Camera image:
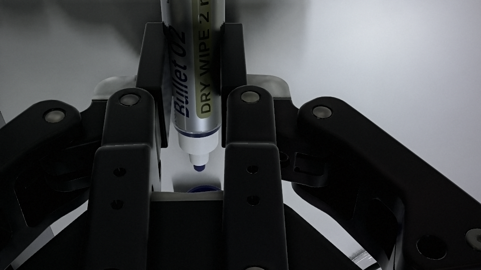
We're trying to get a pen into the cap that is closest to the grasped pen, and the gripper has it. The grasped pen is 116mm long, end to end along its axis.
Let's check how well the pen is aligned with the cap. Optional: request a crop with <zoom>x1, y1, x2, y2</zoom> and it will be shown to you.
<zoom>150, 100, 280, 230</zoom>
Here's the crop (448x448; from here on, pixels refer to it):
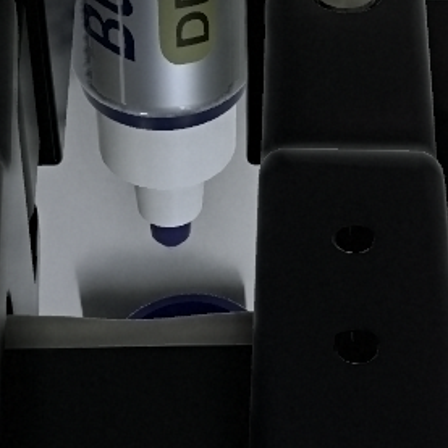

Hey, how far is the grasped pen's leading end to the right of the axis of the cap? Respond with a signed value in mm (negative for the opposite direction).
0

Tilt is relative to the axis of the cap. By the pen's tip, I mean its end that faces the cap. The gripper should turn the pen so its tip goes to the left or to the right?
So the tip goes to the right.

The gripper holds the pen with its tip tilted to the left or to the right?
The tip is tilted to the left.

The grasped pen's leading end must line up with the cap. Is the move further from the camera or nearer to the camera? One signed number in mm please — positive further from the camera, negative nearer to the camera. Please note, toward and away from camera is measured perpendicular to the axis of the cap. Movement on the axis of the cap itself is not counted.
0

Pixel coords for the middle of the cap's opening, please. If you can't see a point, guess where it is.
(186, 349)

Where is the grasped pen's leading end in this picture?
(171, 250)

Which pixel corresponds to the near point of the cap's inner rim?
(193, 399)

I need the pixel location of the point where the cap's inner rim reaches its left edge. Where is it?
(121, 359)

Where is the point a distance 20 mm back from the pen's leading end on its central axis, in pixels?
(166, 114)

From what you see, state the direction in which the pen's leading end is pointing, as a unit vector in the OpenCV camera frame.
[-0.02, 0.75, 0.66]

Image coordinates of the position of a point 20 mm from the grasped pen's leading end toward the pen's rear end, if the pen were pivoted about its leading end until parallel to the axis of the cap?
(152, 115)

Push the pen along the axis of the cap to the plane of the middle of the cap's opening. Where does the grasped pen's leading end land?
(186, 352)
